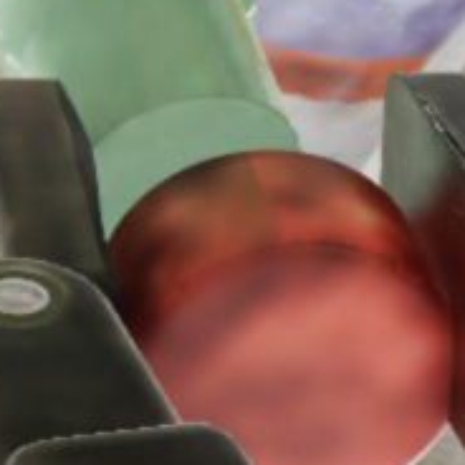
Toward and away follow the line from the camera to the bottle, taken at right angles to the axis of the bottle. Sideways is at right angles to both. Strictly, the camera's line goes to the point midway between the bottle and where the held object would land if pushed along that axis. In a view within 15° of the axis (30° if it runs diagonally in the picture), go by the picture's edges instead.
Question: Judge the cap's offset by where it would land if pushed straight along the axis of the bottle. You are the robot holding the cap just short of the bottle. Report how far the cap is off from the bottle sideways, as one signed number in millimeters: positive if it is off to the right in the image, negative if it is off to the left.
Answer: +2.3 mm

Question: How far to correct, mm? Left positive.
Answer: 2.3 mm

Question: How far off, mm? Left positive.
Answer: -2.3 mm

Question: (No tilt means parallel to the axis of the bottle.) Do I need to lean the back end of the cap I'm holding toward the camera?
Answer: No.

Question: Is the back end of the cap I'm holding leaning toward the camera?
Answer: Yes.
